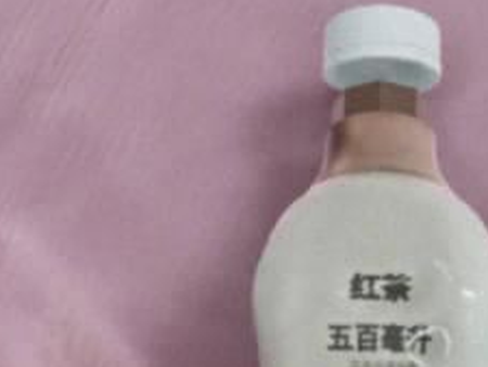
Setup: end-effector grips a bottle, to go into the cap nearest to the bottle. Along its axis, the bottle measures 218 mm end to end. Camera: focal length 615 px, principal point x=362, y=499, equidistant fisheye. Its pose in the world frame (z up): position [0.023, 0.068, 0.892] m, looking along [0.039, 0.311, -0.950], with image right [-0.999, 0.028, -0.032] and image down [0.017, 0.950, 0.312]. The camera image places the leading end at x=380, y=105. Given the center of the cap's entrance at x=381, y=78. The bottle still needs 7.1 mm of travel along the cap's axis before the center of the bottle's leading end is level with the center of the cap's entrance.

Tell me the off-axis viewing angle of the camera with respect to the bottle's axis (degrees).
57°
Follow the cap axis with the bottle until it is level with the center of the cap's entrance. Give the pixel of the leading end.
x=381, y=82
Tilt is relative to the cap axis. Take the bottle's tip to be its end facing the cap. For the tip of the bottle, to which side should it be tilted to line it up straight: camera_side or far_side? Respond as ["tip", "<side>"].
["tip", "camera_side"]
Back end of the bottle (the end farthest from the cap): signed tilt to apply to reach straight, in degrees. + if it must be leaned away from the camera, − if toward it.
14°
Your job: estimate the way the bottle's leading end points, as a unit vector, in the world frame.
[-0.03, -0.97, -0.25]
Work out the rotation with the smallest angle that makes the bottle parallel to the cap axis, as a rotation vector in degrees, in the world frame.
[-14, 1, 0]
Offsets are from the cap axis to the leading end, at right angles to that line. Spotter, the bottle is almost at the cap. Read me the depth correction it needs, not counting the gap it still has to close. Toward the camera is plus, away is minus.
+3.7 mm
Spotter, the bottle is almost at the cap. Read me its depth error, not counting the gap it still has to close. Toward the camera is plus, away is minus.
-3.7 mm
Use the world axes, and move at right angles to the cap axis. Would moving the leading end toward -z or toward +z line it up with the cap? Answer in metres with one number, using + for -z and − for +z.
-0.0037
